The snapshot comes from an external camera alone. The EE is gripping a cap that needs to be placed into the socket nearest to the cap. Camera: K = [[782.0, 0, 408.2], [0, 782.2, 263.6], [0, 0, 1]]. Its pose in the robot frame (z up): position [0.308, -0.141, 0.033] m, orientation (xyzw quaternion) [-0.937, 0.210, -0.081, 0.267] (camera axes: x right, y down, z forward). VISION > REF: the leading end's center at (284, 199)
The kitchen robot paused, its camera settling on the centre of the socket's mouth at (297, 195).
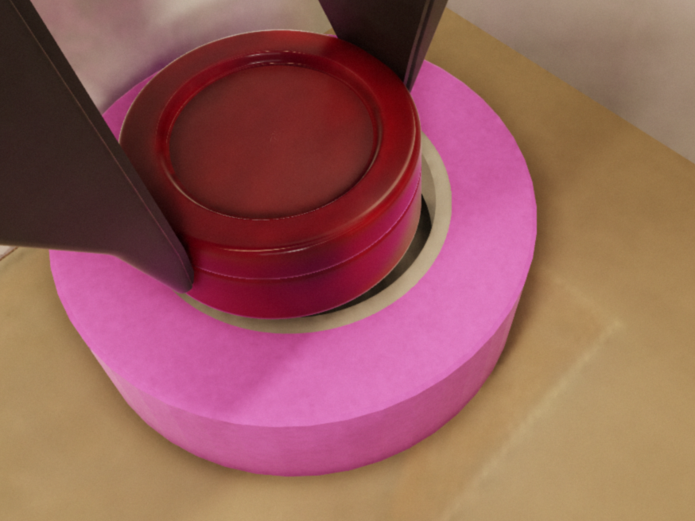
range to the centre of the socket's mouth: 13.2 cm
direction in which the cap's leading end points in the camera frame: [-0.02, 0.54, 0.84]
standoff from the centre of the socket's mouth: 2.0 mm
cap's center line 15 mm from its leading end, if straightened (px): (274, 138)
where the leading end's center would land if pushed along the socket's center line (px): (285, 207)
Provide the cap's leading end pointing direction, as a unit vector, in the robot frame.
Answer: [0.01, -0.02, -1.00]
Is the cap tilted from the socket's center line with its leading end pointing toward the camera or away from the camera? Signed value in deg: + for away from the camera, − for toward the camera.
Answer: -1
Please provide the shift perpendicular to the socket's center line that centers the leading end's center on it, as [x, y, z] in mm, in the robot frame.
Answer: [2.8, 1.3, 0.0]
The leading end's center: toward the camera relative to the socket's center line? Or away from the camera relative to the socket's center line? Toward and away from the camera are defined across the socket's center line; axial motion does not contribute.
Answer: toward
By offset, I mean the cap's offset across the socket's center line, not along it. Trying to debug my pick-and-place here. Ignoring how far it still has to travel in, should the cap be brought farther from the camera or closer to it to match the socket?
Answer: Farther
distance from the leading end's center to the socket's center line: 3.1 mm
